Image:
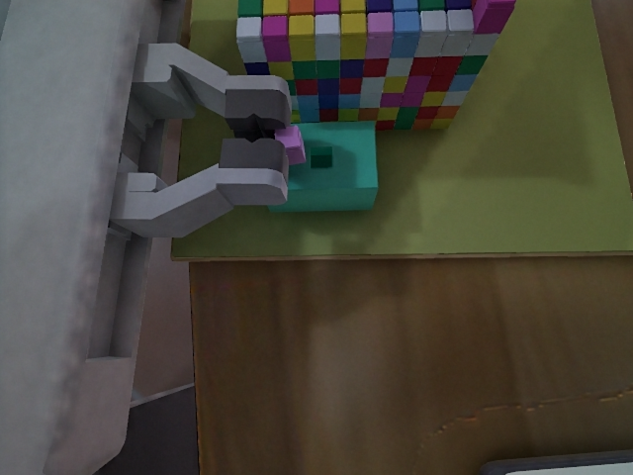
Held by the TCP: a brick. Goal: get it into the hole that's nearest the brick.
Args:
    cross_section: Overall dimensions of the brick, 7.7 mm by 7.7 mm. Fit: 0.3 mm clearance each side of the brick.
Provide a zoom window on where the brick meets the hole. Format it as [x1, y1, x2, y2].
[230, 100, 360, 230]
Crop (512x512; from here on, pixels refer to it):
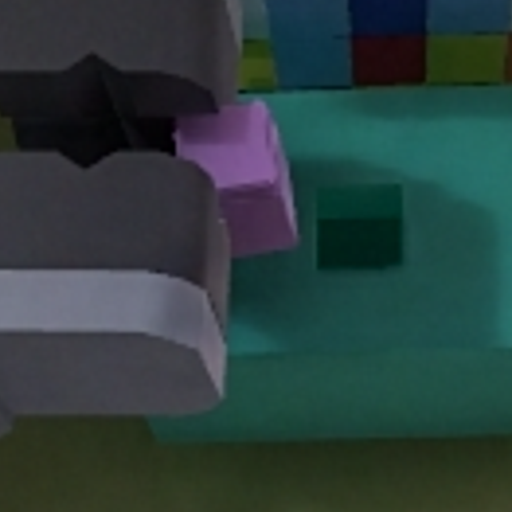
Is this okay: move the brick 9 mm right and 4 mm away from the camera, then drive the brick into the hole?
No. Tilt the brick's tail end 4 degrees right, pivoting on its lower end. Turn it 7 degrees clockwise, as seen from its tail end. Then make that move, and push it straight in.
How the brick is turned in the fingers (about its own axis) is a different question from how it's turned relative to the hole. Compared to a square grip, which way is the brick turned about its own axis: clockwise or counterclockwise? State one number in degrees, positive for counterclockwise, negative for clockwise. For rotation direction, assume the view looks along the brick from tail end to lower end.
10
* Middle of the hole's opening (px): (357, 226)
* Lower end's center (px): (248, 213)
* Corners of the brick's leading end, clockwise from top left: (199, 181), (287, 164), (299, 247), (209, 263)
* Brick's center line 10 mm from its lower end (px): (226, 156)
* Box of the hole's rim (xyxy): [312, 183, 403, 269]
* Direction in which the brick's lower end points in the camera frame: [0.12, 0.25, 0.96]
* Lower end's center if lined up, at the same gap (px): (353, 160)
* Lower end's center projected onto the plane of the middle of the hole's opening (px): (262, 275)
